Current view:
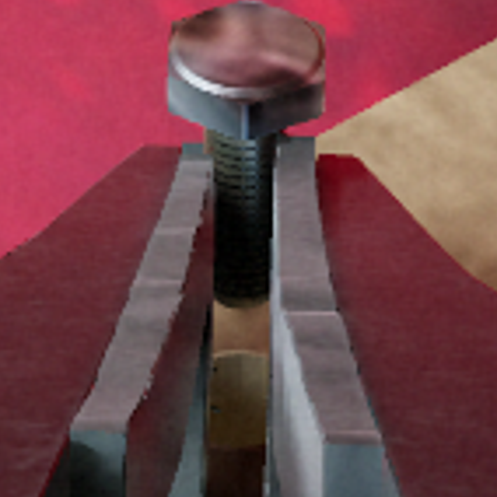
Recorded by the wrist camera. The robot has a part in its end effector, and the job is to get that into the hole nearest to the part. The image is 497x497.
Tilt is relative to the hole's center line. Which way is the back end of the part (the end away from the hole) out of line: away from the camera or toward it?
Away from the camera

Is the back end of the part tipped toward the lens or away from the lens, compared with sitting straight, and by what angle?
Away from the lens, 4°

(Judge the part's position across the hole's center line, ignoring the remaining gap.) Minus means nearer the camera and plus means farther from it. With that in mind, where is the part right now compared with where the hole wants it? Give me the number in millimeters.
+2.5 mm

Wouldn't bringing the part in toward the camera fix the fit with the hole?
Yes
